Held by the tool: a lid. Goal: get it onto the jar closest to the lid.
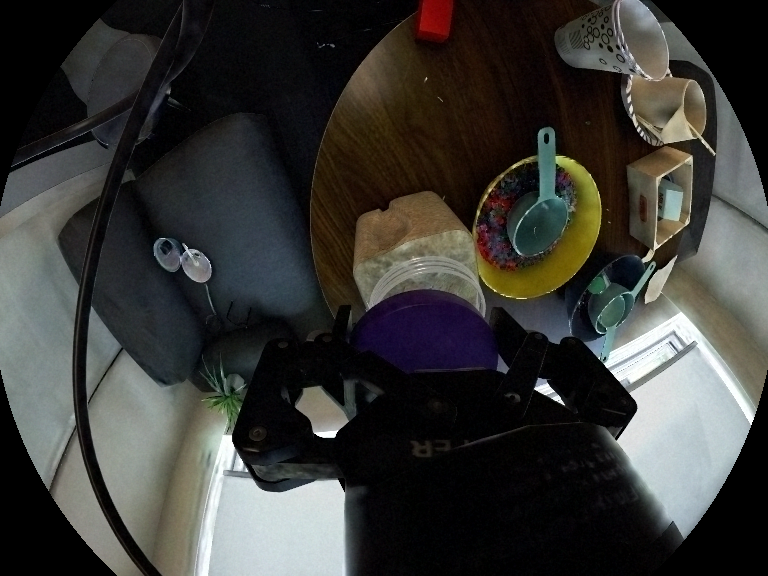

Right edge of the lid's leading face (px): (492, 339)
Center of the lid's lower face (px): (420, 360)

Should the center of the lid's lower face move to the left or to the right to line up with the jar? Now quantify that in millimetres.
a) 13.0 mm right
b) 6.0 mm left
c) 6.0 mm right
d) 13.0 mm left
a

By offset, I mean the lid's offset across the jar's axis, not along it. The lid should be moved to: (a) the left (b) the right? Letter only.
b
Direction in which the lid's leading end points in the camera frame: [-0.03, -0.36, 0.93]
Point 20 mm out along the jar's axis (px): (436, 340)
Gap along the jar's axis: 37.5 mm
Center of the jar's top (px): (430, 321)

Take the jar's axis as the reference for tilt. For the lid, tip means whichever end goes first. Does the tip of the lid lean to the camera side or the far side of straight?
It leans to the far side, by 13.9°.

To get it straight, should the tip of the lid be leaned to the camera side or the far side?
Lean it 13.9° to the camera side.

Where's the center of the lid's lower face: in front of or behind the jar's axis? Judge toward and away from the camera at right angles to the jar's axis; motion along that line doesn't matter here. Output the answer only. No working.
In front
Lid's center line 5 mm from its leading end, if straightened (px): (422, 366)
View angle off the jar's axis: 43.8°
